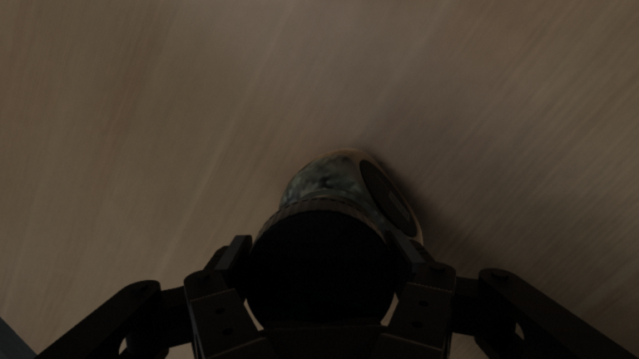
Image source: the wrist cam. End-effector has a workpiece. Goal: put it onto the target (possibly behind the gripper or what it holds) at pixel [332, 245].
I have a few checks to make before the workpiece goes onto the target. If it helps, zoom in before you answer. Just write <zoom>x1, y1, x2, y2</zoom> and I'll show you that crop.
<zoom>210, 149, 420, 359</zoom>
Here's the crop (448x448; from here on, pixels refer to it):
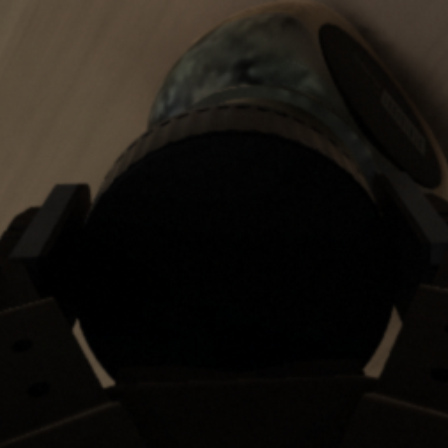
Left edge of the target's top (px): (149, 191)

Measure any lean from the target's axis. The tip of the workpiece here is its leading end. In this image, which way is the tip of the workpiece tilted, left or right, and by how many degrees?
Left, 20 degrees

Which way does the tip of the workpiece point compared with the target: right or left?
Left
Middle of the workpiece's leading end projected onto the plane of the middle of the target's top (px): (261, 205)
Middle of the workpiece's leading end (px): (233, 242)
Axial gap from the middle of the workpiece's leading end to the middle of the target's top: 0.0217 m

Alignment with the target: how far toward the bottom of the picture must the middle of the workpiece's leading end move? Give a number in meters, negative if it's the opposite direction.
+0.0001
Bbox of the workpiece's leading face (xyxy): [90, 103, 376, 370]
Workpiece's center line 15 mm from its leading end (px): (235, 275)
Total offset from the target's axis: 0.0002 m
